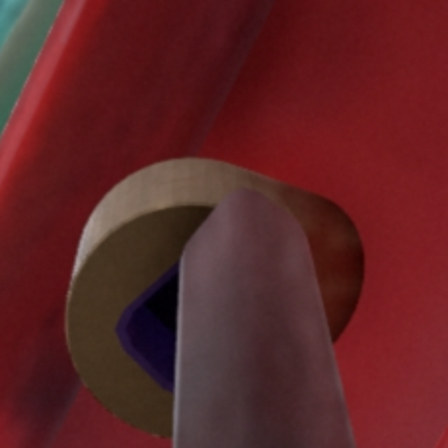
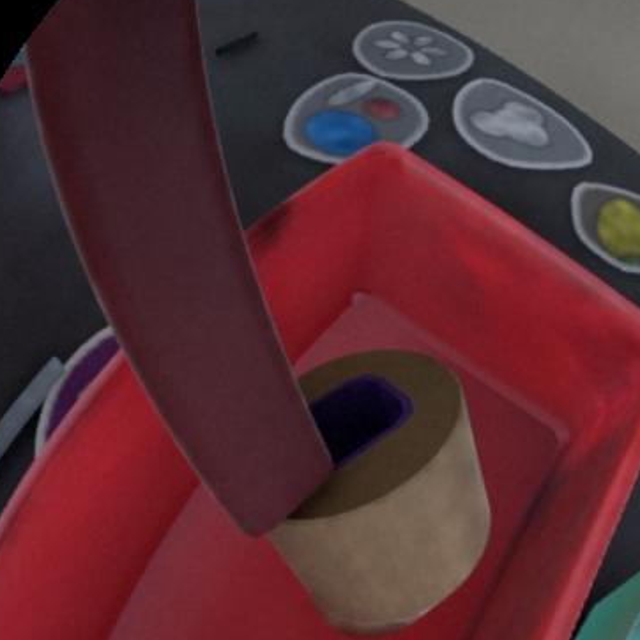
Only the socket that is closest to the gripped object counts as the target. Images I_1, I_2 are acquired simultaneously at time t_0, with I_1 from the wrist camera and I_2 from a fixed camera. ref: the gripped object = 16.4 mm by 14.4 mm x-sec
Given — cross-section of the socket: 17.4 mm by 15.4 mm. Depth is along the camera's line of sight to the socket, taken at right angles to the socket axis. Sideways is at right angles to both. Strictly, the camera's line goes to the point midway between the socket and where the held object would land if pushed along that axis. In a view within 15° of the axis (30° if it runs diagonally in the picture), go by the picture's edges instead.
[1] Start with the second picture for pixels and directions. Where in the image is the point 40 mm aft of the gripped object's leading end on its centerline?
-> [146, 205]
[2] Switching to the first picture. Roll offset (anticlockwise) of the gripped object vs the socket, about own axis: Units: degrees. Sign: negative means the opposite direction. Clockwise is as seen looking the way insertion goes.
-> +8
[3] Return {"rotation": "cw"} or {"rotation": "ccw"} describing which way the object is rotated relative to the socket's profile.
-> {"rotation": "ccw"}
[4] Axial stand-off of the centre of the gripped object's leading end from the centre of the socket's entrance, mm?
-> 0.7 mm
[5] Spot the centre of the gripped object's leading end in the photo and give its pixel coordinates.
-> [243, 250]
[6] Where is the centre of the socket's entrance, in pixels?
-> [191, 326]
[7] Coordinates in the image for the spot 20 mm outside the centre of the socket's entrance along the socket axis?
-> [191, 376]
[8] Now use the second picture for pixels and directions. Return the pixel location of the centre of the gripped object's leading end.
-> [274, 481]
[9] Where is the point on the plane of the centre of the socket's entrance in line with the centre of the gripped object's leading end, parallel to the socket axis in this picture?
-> [276, 485]
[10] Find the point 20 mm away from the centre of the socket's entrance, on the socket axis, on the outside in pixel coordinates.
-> [300, 302]
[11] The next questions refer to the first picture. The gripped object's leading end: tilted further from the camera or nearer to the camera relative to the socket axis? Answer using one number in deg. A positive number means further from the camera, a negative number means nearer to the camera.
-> +2
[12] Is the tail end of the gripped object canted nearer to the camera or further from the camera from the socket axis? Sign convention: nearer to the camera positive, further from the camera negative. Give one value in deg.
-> +2
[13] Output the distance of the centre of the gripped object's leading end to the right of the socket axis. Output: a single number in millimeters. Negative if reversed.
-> +8.0
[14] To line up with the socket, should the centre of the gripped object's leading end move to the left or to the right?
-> left
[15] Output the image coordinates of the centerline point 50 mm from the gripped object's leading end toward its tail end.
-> [254, 368]
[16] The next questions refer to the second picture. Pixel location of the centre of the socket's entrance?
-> [342, 420]
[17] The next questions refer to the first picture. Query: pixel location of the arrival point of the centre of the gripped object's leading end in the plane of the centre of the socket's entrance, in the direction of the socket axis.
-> [243, 249]
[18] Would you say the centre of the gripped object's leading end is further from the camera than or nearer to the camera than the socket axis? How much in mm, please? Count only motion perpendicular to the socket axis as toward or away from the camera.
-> nearer, 11.7 mm
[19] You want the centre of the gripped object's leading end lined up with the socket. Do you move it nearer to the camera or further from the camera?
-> further
